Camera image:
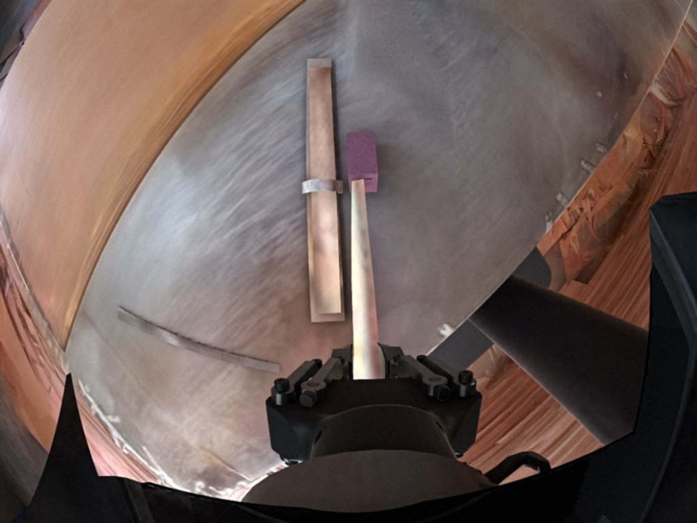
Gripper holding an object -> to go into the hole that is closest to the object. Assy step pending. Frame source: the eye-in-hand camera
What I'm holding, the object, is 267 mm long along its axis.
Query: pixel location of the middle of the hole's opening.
(365, 178)

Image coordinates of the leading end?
(357, 180)

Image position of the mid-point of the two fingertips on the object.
(364, 347)

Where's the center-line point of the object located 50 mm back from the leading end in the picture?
(359, 224)

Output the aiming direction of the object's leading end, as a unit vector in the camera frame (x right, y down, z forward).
[-0.02, -0.92, 0.39]

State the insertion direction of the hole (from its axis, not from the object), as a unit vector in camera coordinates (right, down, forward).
[-0.04, -0.97, 0.23]

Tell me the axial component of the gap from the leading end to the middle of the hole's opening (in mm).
1 mm

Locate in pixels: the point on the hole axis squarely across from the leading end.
(365, 179)

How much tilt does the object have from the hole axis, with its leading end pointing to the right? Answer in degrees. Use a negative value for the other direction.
0

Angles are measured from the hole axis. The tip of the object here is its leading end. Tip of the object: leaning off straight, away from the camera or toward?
Away

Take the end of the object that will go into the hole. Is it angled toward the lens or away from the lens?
Away from the lens
